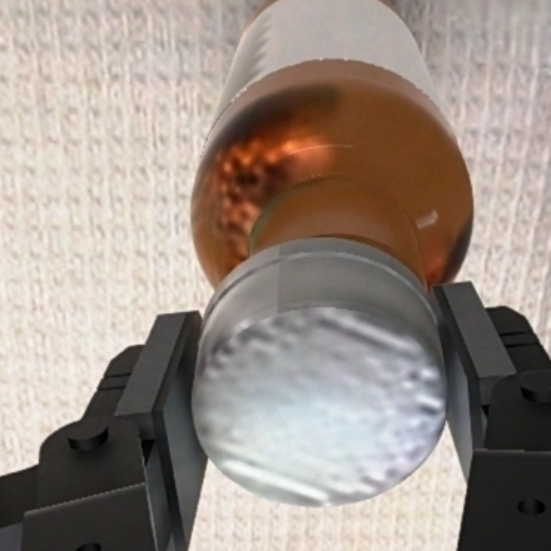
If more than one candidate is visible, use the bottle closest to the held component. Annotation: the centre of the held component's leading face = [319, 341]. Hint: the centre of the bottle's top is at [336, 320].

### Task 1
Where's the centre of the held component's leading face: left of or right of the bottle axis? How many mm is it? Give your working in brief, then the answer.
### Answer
Leading end at [319, 341], bottle at [336, 320]
Gap along the axis ≈ 6.1 mm
Pushed straight on, it lands at [318, 322]
Its miss has a component of 17.2 px left
Scale that way ≈ 5.64 px/mm
Offset = 17.2 / 5.64 = 3.0 mm
Answer: left, 3.0 mm
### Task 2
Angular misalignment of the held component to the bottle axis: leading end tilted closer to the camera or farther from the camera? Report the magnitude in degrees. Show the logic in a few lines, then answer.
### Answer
If it were straight, the held component would be seen about 32° from end-on
It's seen about 35° from end-on
Its back end leans 35 - 32 = 3° farther from the camera, so its leading end points closer to the camera
Answer: closer, 3°
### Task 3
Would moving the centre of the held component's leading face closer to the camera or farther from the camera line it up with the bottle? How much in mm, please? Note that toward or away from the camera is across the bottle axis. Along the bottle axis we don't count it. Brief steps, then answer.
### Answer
Leading end at [319, 341], bottle at [336, 320]
Gap along the axis ≈ 6.1 mm
Pushed straight on, it lands at [318, 322]
Its miss has a component of 0.6 px farther from the camera
Scale that way ≈ 4.92 px/mm
Offset = 0.6 / 4.92 = 0.1 mm
Answer: closer, 0.1 mm
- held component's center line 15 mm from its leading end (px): [323, 397]
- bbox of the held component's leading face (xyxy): [200, 236, 438, 434]
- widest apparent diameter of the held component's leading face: 238 px
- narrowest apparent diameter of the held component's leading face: 196 px
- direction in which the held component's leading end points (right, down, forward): [-0.03, -0.43, 0.90]
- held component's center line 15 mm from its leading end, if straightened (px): [323, 392]
